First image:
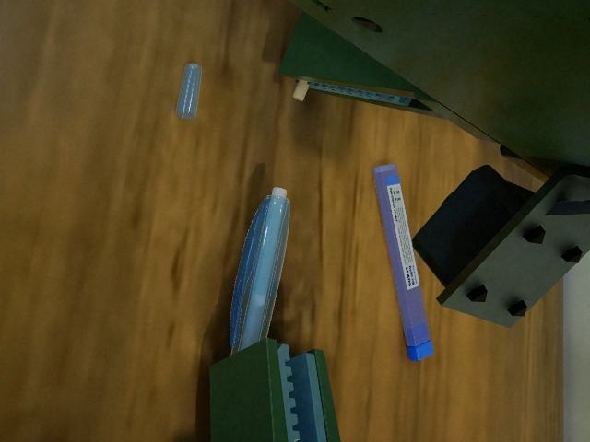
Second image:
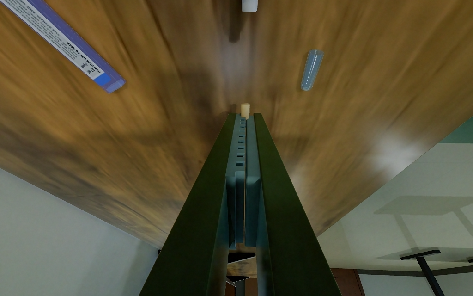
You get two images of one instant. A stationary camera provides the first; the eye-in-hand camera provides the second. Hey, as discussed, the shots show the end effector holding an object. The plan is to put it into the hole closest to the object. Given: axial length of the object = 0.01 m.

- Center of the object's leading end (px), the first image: (297, 99)
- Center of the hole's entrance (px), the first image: (279, 189)
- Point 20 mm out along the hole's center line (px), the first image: (291, 127)
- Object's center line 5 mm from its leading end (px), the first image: (303, 83)
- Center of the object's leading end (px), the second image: (245, 103)
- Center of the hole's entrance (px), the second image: (249, 10)
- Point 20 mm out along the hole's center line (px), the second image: (247, 81)
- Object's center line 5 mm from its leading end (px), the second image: (245, 115)
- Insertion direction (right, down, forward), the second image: [-0.02, -0.71, -0.71]
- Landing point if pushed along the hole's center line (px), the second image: (246, 10)
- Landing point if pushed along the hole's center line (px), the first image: (280, 190)

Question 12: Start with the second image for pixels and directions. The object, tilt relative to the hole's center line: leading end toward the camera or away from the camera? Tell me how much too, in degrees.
17.6 degrees away

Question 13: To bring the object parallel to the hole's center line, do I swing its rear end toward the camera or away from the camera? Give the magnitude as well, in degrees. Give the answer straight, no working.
17.6 degrees away

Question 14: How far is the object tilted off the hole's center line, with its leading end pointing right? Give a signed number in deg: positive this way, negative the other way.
+0.1

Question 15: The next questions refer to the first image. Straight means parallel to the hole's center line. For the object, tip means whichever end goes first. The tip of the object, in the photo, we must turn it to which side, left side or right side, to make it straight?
right

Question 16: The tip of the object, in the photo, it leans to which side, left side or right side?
left
